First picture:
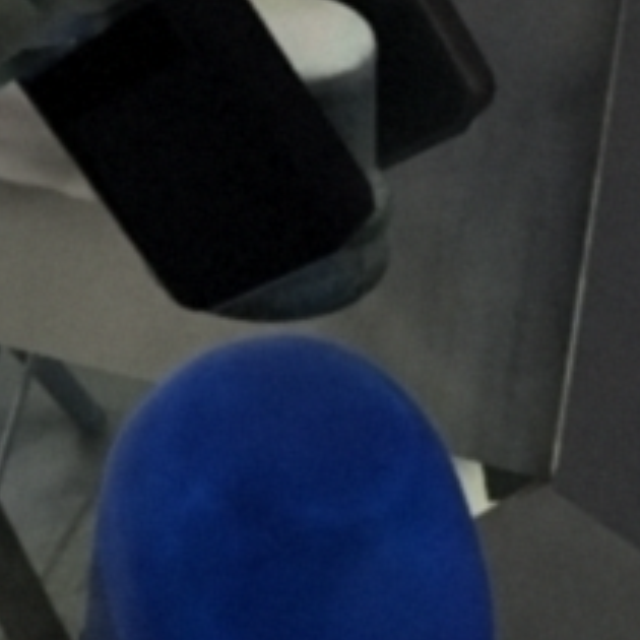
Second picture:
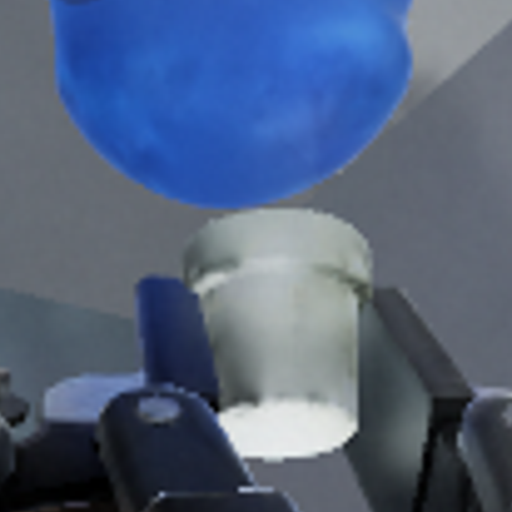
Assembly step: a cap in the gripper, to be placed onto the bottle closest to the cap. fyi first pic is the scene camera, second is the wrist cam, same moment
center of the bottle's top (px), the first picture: [292, 382]
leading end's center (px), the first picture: [265, 251]
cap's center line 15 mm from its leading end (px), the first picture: [269, 122]
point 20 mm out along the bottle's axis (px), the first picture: [298, 222]
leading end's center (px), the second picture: [273, 256]
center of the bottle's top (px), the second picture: [255, 179]
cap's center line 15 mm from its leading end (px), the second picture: [278, 360]
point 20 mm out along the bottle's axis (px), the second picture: [264, 305]
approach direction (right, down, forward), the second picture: [0.06, -0.88, 0.47]
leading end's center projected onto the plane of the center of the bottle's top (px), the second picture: [266, 163]
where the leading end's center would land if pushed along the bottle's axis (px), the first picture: [262, 367]
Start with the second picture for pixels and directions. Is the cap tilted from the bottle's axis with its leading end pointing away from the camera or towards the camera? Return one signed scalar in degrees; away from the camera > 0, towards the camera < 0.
-1
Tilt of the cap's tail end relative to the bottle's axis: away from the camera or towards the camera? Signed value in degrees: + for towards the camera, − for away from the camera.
-1
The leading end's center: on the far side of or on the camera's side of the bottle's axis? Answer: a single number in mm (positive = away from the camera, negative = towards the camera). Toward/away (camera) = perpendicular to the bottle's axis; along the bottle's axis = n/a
-3.8
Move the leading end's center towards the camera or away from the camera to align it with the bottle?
away
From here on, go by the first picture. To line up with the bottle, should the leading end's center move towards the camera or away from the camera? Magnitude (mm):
2.6 mm towards
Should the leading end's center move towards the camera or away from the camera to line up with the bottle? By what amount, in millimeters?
2.6 mm towards
